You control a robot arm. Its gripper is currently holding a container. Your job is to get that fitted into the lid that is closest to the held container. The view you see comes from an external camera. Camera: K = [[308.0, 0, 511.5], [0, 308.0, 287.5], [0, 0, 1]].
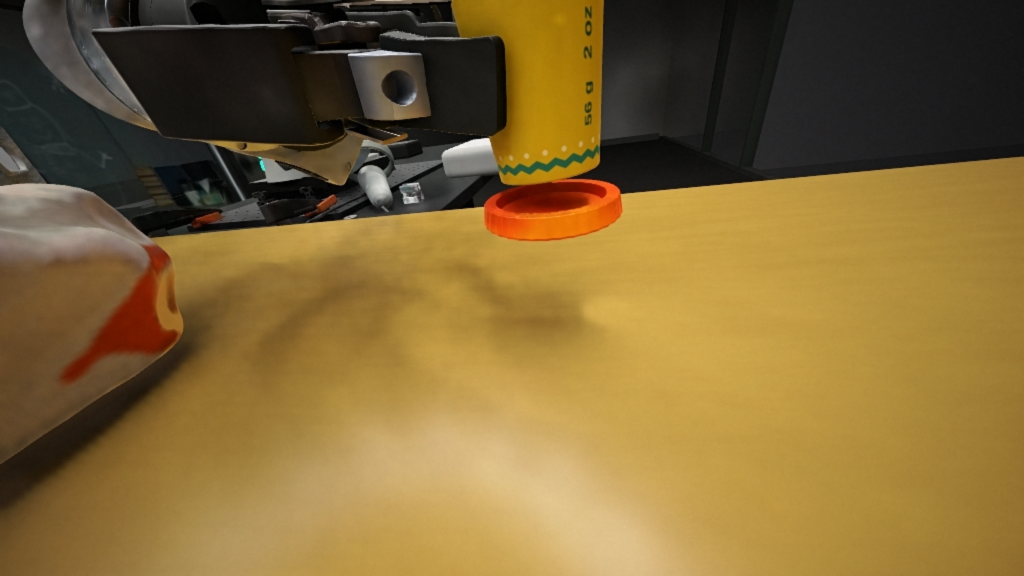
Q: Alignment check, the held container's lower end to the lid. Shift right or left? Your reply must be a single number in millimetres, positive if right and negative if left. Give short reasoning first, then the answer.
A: Bottom at (549, 171), lid at (549, 195)
Gap along the axis ≈ 7.8 mm
Pushed straight in, it lands at (550, 193)
Its miss has a component of 0.9 px right
Scale that way ≈ 2.78 px/mm
Offset = 0.9 / 2.78 = 0.3 mm
=> -0.3
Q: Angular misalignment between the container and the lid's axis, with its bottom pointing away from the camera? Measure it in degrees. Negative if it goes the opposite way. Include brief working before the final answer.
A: If it were straight, the container would be seen about 79° from end-on
It's seen about 79° from end-on
Its top leans 79 - 79 = 0°
=> 0
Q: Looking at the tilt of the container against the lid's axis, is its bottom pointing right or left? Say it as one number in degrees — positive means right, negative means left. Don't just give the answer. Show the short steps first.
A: Bottom at (549, 171)
30 mm back along its center line: (535, 69)
If it were straight, that would be at (542, 68)
The difference has a component of 6.6 px left
At about 3.33 px/mm, that's 6.6 / 3.33 = 2.0 mm
Its top leans asin(2.0 / 30) = 4° that way, so its bottom points right
=> 4
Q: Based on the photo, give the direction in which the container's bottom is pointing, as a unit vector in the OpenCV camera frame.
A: [0.19, 0.85, 0.49]
